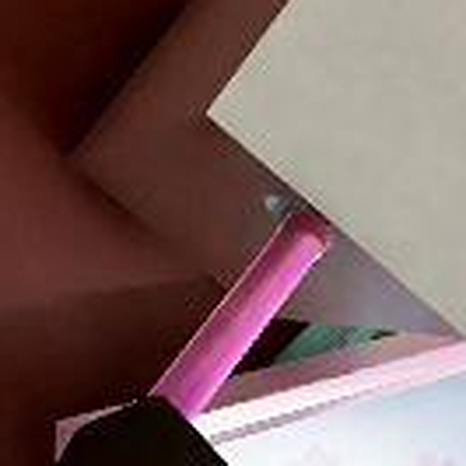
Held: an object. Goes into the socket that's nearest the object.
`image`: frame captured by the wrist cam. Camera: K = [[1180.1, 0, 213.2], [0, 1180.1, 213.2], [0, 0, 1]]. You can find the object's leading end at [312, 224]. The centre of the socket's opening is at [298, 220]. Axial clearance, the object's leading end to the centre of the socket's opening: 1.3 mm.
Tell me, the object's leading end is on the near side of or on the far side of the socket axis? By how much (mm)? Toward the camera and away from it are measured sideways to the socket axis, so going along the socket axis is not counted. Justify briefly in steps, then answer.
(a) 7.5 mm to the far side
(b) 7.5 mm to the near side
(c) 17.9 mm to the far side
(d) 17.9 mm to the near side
Leading end at [312, 224], socket at [298, 220]
Gap along the axis ≈ 1.3 mm
Pushed straight in, it lands at [317, 217]
Its miss has a component of 13.6 px to the near side
Scale that way ≈ 1.82 px/mm
Offset = 13.6 / 1.82 = 7.5 mm
Final answer: b
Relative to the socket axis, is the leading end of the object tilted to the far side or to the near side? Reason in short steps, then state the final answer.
If it were straight, the object would be seen about 73° from end-on
It's seen about 56° from end-on
Its back end leans 73 - 56 = 17° to the near side, so its leading end points to the far side
Final answer: Far side
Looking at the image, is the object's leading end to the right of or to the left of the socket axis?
Right
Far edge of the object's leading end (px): [304, 235]
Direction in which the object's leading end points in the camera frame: [0.55, -0.65, 0.52]
